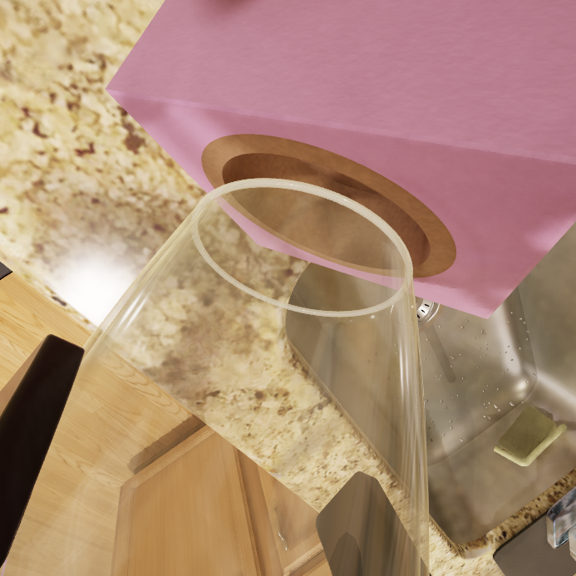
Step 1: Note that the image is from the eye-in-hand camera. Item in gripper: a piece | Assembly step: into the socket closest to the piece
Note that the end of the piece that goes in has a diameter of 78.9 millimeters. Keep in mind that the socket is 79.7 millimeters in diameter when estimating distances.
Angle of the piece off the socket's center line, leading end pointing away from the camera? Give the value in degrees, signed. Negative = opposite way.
19
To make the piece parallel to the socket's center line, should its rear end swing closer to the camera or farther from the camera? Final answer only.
farther
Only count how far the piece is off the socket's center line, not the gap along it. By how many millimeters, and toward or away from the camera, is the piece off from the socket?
17 mm toward the camera.
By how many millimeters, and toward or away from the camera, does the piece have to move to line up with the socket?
17 mm away from the camera.
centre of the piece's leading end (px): [298, 260]
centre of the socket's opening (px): [320, 222]
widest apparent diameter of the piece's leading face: 228 px
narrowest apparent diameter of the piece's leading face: 124 px
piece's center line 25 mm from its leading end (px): [275, 334]
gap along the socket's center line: 21 mm
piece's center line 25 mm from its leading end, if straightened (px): [264, 335]
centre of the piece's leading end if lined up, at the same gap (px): [298, 272]
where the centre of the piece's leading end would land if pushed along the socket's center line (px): [323, 203]
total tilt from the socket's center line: 20°
